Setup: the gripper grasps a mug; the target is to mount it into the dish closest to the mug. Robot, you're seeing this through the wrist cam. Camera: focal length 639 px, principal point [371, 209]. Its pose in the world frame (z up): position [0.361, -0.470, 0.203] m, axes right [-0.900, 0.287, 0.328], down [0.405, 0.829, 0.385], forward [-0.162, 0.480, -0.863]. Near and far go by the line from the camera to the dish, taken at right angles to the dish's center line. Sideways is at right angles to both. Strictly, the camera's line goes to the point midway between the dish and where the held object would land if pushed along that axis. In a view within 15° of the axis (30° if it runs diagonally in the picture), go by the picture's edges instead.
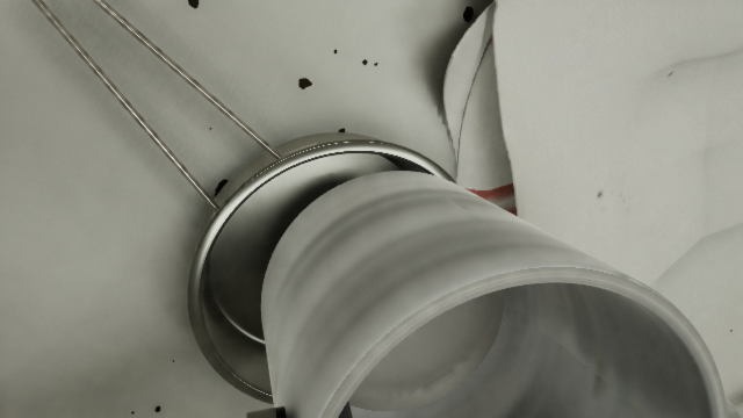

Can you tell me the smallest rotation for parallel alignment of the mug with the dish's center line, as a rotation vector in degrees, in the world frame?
[-12, -3, 0]
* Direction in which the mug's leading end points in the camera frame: [-0.22, -0.22, 0.95]
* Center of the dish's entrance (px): [345, 286]
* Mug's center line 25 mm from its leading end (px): [414, 329]
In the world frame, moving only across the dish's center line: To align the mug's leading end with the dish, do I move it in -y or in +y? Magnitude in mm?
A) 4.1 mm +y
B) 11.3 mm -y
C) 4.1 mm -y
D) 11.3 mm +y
C
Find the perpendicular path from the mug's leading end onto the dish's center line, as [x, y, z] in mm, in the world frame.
[11.4, -4.1, 0.0]
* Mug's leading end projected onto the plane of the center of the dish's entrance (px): [380, 281]
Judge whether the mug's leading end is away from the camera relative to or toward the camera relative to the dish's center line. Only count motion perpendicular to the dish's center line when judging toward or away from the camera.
Away
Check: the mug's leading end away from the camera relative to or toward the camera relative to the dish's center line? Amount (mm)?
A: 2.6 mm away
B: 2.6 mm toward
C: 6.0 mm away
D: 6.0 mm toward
C
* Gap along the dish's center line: 10.8 mm
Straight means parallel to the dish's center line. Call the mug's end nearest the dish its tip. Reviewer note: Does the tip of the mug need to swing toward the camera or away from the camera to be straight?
The tip needs to swing 12° toward the camera.
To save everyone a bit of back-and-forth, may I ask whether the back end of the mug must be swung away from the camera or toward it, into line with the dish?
Away
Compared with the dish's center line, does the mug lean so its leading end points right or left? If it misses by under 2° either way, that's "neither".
neither
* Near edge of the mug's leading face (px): [324, 191]
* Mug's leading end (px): [392, 297]
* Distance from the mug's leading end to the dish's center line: 12.1 mm
